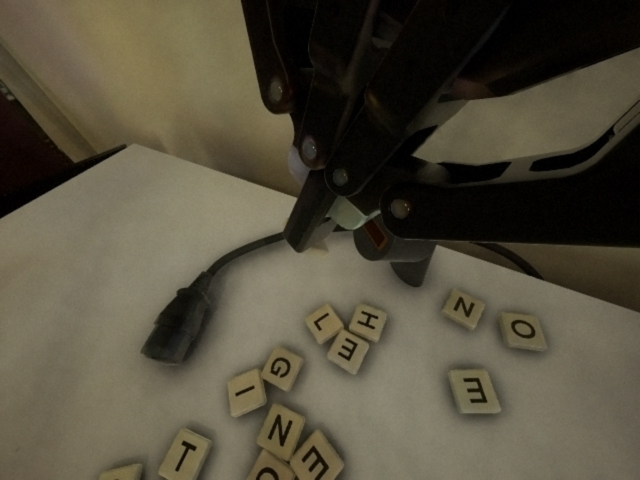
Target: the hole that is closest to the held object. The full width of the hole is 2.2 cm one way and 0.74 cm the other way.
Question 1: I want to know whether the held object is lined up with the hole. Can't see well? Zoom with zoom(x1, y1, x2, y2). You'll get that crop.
zoom(310, 170, 430, 290)
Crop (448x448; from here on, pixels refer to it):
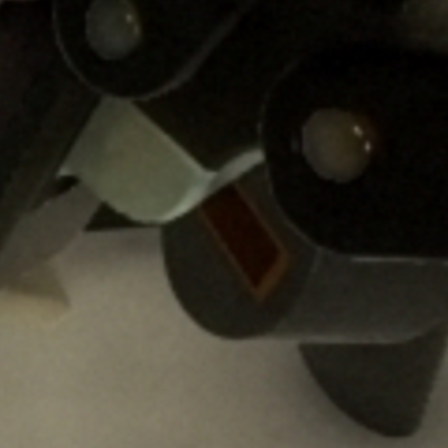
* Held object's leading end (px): [40, 269]
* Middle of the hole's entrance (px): [233, 220]
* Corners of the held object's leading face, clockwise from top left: [26, 209], [78, 307], [56, 333], [7, 235]
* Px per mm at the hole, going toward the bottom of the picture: 6.6
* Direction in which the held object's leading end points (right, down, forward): [0.74, 0.23, 0.63]
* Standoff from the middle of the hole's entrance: 33.3 mm
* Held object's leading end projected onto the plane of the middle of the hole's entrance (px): [229, 280]
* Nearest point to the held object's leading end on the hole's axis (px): [45, 201]

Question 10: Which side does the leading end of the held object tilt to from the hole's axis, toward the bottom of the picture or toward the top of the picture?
Down

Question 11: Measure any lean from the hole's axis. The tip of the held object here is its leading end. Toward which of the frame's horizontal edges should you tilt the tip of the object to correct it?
Toward the top edge

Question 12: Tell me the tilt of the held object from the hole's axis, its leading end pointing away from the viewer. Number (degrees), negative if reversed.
9

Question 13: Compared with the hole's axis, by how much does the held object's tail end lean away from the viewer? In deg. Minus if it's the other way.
-9
